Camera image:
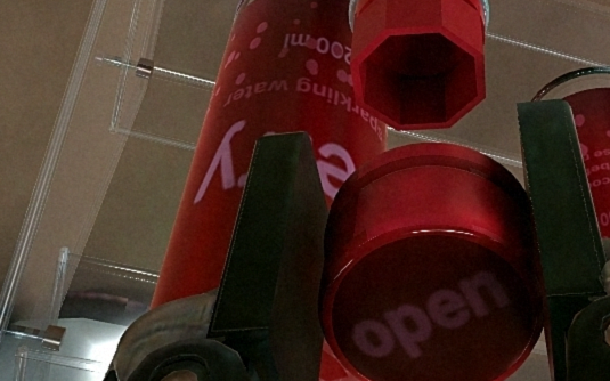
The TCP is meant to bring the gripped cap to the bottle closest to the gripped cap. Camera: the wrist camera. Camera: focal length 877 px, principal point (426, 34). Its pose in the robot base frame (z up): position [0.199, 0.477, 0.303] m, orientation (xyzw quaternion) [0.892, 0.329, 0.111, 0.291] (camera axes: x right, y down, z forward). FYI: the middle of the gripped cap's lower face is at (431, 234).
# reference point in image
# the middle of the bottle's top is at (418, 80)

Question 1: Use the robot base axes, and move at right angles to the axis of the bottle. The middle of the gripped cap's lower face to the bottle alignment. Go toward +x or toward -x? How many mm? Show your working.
Move to the right ≈ -1.8 mm, along [0.76, 0.65, 0.00]
Move away from the viewer ≈ -0.4 mm, along [0.65, -0.76, 0.00]
x: -1.8 × 0.76 + -0.4 × 0.65 = -1.6 mm
Final answer: 1.6 mm -x

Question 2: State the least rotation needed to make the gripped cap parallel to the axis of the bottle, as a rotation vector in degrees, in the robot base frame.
[10, 10, 0]

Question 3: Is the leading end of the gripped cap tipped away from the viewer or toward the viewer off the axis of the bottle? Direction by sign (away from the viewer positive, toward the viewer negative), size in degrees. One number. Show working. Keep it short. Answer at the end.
If it were straight, the gripped cap would be seen about 49° from end-on
It's seen about 35° from end-on
Its rear end leans 49 - 35 = 14° toward the viewer, so its leading end points away from the viewer
Final answer: 14

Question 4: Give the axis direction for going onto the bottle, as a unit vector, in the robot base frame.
[0.00, 0.00, -1.00]

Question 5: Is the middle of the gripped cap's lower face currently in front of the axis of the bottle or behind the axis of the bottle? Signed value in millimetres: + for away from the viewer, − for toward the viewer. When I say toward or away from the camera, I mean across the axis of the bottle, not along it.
0.4

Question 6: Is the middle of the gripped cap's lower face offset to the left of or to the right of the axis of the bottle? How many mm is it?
1.8 mm right
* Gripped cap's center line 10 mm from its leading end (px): (431, 280)
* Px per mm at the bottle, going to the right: 5.9
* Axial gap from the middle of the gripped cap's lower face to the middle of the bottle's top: 33.3 mm
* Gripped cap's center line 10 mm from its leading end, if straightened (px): (432, 294)
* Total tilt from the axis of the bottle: 14 deg
